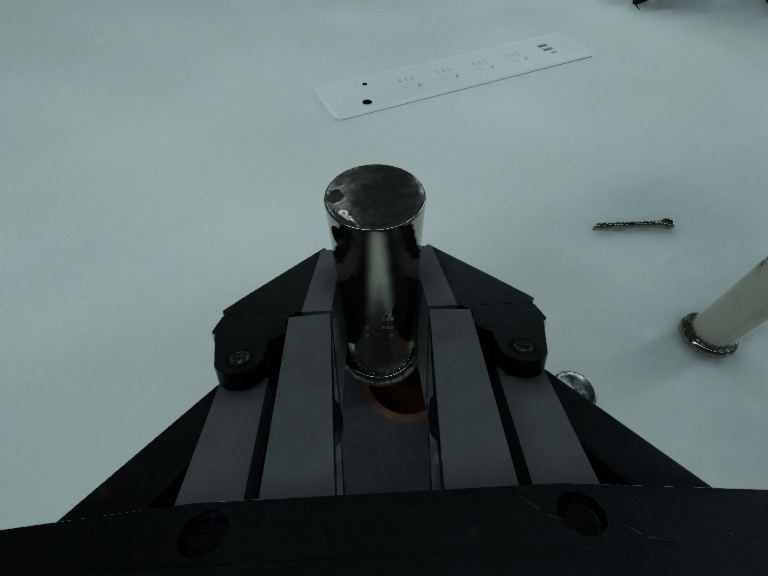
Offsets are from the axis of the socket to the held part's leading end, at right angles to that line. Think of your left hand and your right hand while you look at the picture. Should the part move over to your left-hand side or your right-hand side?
It should move over to the right-hand side.
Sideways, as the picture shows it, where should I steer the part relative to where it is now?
Further right
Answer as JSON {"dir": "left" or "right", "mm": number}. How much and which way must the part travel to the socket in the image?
{"dir": "right", "mm": 8.9}
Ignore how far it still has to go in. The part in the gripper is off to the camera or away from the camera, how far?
Away from the camera, 1.9 mm.
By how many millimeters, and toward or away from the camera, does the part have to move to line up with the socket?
1.9 mm toward the camera.
